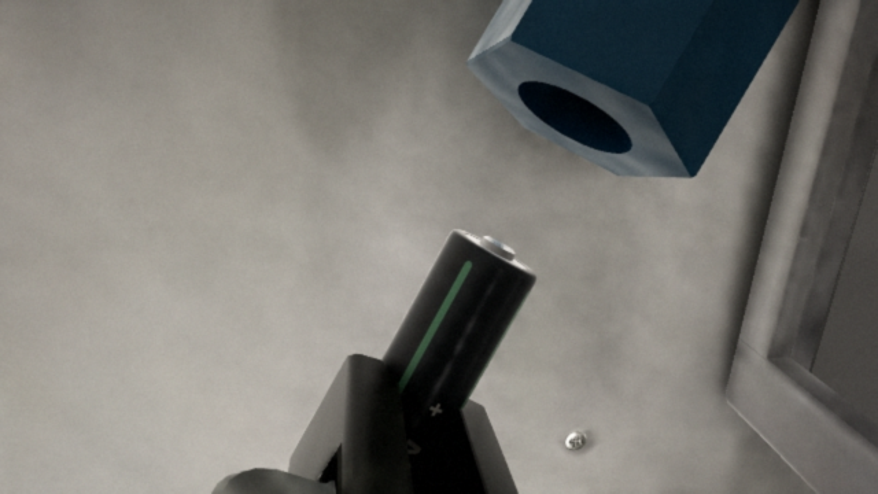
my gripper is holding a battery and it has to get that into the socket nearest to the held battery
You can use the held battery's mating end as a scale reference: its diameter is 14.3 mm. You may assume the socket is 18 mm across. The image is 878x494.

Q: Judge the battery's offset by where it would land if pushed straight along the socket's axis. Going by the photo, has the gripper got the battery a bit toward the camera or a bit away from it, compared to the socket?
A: A bit away from the camera, 1.6 mm.
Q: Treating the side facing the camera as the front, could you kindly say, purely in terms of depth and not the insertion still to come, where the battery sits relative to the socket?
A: Behind it
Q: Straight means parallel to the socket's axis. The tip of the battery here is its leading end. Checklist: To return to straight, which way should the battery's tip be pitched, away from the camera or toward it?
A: The tip should be pitched 8.9° away from the camera.
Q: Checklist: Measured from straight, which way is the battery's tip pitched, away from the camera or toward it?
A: The tip is pitched 8.9° toward the camera.
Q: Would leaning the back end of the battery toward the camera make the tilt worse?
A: No
